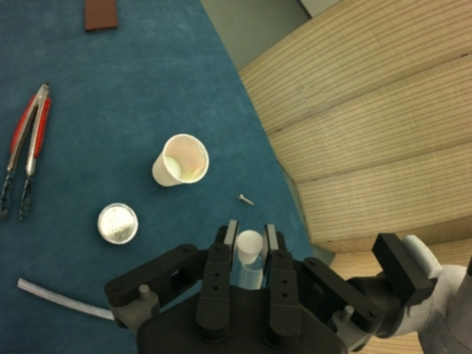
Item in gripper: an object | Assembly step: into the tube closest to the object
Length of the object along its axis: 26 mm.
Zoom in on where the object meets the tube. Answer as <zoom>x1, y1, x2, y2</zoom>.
<zoom>180, 190, 280, 290</zoom>
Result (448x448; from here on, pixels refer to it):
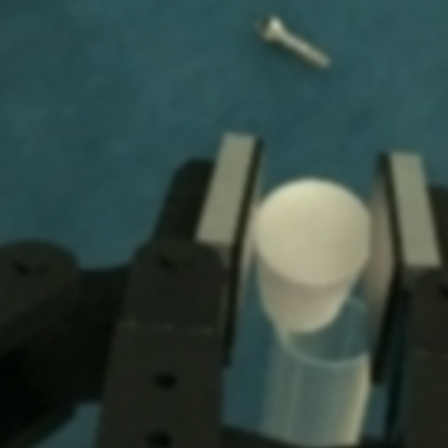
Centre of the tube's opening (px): (329, 326)
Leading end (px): (300, 297)
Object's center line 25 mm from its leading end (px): (313, 233)
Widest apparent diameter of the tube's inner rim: 96 px
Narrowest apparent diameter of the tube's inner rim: 64 px
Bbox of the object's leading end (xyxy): [260, 262, 340, 333]
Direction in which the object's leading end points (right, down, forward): [-0.05, 0.72, 0.69]
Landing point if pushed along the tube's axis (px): (296, 320)

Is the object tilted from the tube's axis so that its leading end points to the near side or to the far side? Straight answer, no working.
Far side

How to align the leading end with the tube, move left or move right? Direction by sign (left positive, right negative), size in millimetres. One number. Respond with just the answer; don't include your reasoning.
-6.4
